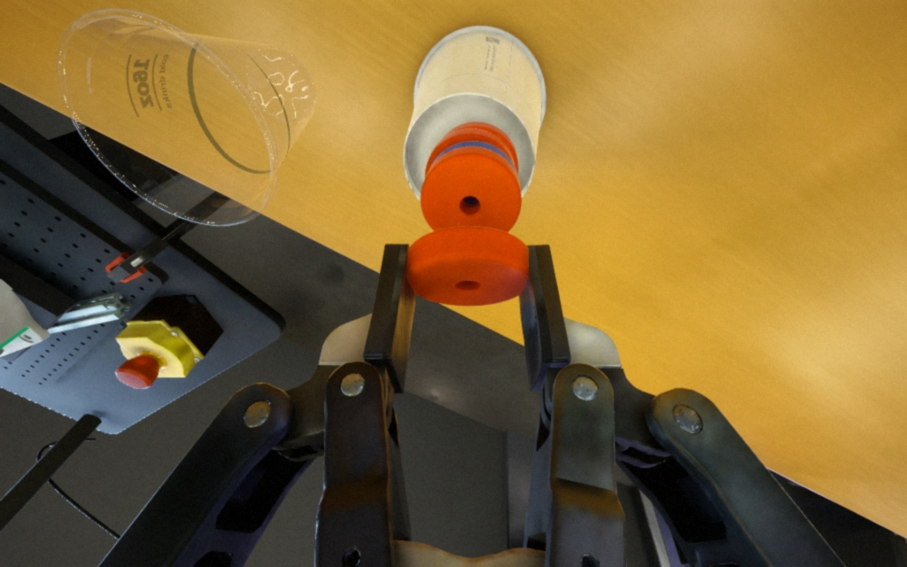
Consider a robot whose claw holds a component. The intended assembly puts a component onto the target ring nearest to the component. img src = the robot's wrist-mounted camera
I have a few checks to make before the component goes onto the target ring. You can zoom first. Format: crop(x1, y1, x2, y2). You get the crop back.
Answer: crop(340, 90, 610, 360)
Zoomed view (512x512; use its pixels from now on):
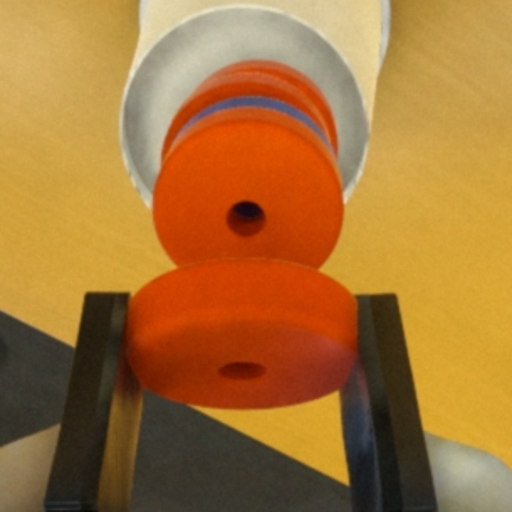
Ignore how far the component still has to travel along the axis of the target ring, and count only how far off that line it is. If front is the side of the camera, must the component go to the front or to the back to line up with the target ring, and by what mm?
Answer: To the front, 1.7 mm.
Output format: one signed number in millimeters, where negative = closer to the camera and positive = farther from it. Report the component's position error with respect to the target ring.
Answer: 1.7
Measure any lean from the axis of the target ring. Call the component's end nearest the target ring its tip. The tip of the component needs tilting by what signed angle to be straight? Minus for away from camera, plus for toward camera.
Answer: -27°
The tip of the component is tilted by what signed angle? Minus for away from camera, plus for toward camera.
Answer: +27°
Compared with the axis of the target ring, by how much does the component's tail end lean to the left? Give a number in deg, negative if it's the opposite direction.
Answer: -6
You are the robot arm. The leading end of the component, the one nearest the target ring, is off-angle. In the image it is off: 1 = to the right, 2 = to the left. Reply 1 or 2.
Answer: 2
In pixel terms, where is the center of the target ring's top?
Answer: [245, 219]
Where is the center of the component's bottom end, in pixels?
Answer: [242, 316]
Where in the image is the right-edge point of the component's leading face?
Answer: [357, 319]
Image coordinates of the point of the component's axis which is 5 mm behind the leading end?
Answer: [242, 344]
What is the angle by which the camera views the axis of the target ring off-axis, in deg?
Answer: 27
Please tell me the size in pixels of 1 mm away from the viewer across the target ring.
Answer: 4.7
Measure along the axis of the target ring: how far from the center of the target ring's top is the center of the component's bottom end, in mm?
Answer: 29.8 mm
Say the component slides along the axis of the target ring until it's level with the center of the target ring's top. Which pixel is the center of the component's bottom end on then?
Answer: [252, 228]
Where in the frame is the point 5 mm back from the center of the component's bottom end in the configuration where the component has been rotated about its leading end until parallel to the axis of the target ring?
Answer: [240, 334]
